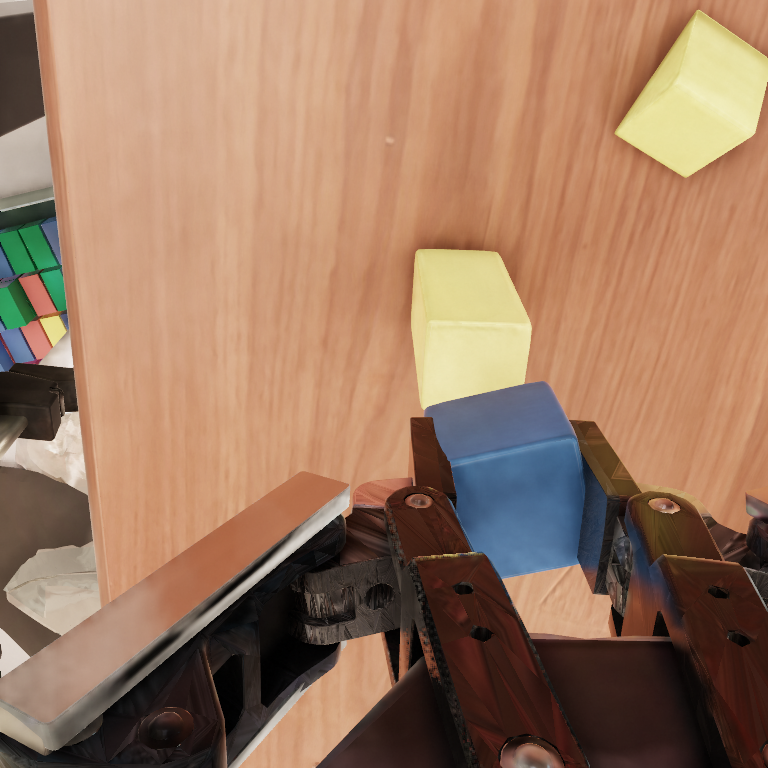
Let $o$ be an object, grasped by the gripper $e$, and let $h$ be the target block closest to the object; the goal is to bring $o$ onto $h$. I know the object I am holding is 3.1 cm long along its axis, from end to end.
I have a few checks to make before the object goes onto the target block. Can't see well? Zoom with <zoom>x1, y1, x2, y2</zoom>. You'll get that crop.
<zoom>370, 250, 680, 560</zoom>
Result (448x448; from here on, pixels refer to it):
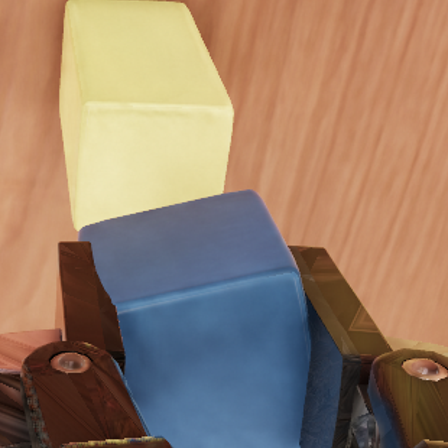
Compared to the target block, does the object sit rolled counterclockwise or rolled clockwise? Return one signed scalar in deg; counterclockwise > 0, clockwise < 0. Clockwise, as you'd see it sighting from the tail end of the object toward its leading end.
16
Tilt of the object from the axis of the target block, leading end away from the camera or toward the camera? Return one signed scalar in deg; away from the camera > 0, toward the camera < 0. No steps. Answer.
8
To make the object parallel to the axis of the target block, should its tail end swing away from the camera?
Yes
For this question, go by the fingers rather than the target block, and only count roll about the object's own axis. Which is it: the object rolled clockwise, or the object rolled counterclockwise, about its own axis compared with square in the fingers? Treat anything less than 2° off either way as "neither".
Counterclockwise
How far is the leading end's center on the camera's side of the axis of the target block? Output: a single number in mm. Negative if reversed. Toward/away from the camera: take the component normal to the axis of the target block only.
-2
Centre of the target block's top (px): (152, 174)
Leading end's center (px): (180, 284)
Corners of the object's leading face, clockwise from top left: (72, 222), (256, 183), (283, 344), (110, 378)
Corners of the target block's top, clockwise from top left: (82, 103), (237, 107), (217, 240), (72, 236)
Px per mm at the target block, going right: 5.2
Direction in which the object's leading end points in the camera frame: [0.01, -0.38, 0.93]
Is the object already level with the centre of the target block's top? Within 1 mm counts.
No
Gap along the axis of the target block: 34 mm
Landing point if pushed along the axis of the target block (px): (154, 184)
